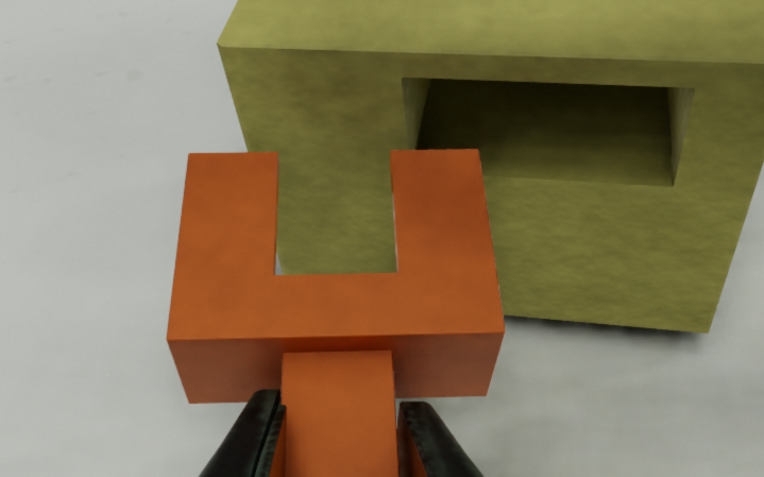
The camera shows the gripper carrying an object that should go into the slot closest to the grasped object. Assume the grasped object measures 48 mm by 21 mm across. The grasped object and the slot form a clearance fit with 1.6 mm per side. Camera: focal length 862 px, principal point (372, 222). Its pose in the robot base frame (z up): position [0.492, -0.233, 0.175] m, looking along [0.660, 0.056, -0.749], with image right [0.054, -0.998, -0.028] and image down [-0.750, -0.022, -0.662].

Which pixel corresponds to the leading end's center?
(335, 189)
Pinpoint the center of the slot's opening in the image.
(540, 133)
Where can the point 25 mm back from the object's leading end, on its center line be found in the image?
(337, 313)
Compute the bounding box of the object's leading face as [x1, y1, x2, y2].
[188, 147, 478, 227]
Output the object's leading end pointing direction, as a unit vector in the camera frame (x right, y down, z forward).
[-0.04, -0.80, 0.60]
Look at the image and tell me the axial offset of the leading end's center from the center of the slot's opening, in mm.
22
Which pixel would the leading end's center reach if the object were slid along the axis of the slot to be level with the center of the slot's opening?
(360, 106)
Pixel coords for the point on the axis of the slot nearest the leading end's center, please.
(532, 221)
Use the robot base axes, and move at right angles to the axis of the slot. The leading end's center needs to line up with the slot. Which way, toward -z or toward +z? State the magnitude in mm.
2 mm -z
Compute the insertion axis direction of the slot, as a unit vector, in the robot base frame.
[0.99, -0.13, 0.00]
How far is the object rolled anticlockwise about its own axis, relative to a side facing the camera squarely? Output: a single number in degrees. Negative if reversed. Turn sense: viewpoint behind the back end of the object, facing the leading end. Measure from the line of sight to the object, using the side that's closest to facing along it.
0
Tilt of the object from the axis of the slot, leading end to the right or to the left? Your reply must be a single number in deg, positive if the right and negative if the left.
-13
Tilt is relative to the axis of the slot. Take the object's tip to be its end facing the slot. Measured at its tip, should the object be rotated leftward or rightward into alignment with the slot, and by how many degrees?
Rightward, 13°
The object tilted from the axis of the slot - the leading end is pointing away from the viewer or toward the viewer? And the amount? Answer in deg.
4 degrees toward
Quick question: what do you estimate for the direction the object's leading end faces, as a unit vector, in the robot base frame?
[0.99, 0.09, 0.08]
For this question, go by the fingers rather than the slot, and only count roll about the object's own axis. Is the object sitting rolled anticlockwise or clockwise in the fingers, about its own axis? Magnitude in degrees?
1 degree anticlockwise
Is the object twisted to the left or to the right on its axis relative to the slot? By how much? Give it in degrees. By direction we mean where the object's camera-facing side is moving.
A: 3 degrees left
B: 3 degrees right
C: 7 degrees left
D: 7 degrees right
D
